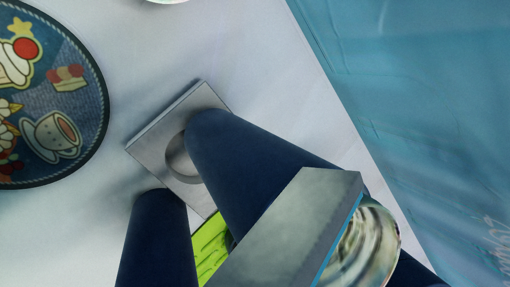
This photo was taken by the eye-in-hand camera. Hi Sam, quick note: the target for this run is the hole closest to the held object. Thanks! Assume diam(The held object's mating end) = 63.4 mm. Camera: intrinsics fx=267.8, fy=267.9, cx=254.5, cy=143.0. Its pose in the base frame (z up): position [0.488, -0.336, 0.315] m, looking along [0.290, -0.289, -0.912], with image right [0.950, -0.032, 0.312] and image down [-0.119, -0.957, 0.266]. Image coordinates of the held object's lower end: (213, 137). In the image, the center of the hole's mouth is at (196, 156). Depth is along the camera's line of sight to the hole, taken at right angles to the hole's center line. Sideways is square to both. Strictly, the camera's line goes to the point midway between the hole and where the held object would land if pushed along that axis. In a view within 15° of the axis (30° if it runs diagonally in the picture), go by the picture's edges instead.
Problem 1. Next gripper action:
Tilt the held object's rear end 4° left, pivoting on its leading end. Move the held object 2.6 cm left and 1.3 cm to the far side. Then push it straight in.

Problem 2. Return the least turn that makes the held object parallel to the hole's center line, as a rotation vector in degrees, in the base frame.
[0, -4, 0]

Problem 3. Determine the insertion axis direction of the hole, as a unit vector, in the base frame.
[0.00, 0.00, -1.00]

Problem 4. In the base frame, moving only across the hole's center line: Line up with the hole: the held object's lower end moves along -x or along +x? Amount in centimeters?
1.9 cm -x

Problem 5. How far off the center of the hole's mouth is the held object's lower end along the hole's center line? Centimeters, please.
Can't tell exactly from this far: roughly 0 to 2.1 cm. A closer look would help.

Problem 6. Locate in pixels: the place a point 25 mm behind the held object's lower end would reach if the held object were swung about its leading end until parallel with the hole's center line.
(218, 143)

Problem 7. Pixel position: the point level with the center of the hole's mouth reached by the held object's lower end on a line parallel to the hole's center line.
(212, 135)
